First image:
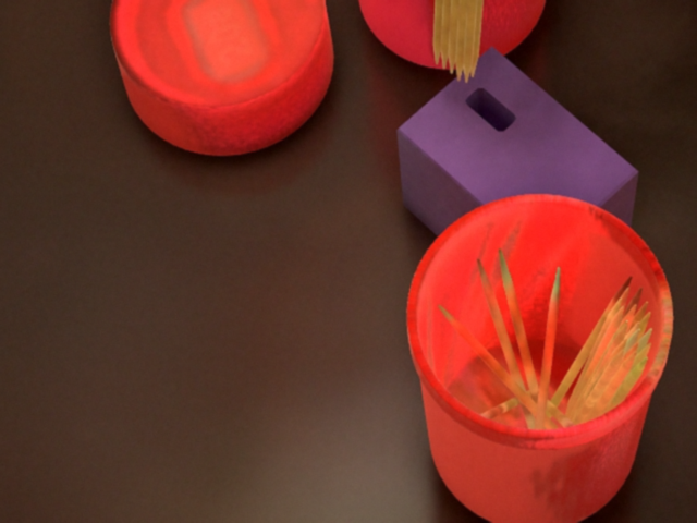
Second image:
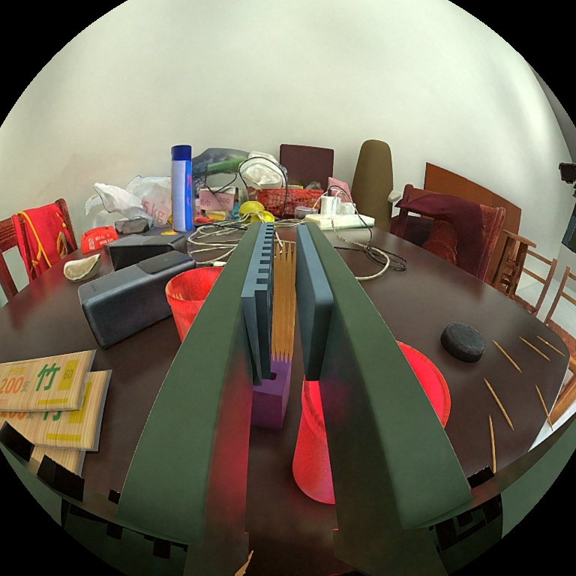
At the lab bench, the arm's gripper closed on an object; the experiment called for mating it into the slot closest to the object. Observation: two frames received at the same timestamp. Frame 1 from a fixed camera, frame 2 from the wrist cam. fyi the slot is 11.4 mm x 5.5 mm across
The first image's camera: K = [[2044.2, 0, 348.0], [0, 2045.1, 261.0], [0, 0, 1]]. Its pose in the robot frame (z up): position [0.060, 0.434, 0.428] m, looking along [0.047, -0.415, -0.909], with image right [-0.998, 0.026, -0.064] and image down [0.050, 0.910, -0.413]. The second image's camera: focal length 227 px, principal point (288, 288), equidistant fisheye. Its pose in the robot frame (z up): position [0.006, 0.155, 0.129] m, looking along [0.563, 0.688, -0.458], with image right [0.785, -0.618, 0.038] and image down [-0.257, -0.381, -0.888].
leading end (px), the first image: (454, 71)
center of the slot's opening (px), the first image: (490, 109)
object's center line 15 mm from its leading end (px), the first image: (456, 32)
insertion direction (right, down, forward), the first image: [0.06, 0.41, 0.91]
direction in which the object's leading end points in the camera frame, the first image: [0.01, 0.46, 0.89]
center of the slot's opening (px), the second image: (265, 375)
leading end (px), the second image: (282, 361)
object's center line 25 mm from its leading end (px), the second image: (282, 323)
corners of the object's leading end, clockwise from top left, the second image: (273, 358), (291, 359), (290, 363), (273, 362)
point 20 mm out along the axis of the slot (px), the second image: (264, 347)
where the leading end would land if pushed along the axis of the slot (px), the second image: (281, 373)
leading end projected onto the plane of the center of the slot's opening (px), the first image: (454, 94)
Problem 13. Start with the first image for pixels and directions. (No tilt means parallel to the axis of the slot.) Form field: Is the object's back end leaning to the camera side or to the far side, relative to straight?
The back end leans 3° to the far side.
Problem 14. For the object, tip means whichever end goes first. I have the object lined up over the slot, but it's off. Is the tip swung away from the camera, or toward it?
Toward the camera.
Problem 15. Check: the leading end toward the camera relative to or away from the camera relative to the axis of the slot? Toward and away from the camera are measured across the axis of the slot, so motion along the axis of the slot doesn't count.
away
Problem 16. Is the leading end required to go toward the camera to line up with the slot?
yes
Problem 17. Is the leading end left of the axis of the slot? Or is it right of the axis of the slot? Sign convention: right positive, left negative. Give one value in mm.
-7.7
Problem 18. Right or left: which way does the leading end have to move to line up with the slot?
right
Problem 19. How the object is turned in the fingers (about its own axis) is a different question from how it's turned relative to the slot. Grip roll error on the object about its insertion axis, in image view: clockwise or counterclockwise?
clockwise
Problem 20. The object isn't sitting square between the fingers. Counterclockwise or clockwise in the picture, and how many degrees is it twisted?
Clockwise, 6°
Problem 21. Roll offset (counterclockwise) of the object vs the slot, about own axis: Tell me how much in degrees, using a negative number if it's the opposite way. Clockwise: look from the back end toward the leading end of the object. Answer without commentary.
6
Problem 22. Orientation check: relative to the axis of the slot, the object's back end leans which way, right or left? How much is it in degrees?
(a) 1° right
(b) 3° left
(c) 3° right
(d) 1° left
c
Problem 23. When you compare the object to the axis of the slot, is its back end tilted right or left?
right
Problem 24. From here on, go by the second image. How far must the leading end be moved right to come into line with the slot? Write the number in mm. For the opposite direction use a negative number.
-8.6
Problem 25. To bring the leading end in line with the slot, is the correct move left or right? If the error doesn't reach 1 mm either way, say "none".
left
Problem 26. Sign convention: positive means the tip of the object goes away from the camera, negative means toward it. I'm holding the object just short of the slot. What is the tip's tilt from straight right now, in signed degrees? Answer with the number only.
4
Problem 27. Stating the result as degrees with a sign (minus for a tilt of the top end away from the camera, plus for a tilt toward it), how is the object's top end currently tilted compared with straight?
+4°
